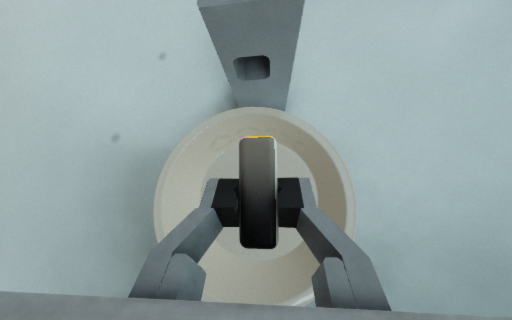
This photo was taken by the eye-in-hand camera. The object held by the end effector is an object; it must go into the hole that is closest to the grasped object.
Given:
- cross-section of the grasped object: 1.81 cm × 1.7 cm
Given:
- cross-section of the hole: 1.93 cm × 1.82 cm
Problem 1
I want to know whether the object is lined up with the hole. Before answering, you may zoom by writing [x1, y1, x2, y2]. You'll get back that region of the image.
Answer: [90, 0, 390, 300]
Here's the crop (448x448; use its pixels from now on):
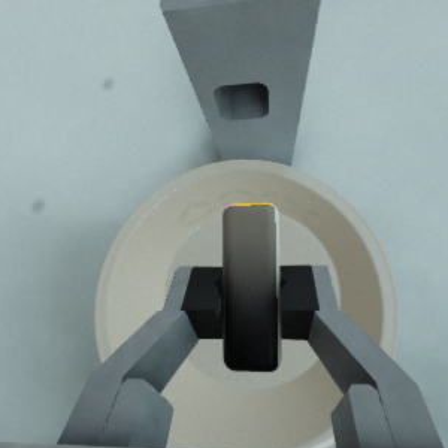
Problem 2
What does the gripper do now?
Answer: Tilt the object's rear end 6° toward the camera, pivoting on its leading end. Move the object 2.5 mm left and 0.9 mm away from the camera. Then guide it straight in.
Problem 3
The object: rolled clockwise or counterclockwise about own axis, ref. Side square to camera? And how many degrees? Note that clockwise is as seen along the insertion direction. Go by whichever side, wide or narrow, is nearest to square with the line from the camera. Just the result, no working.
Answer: 4° counterclockwise
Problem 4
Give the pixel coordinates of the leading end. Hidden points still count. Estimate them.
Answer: [251, 206]
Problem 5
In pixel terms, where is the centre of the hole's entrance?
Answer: [242, 103]
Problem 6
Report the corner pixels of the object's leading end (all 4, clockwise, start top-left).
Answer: [223, 202], [275, 200], [274, 209], [231, 211]
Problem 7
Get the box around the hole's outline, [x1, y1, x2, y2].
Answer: [213, 82, 268, 120]
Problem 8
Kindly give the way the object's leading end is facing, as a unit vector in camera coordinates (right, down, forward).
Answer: [-0.01, -1.00, 0.07]
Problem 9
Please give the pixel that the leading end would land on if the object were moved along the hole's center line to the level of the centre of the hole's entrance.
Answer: [249, 101]
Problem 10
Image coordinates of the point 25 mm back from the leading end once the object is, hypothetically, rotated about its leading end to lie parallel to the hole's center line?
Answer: [252, 280]
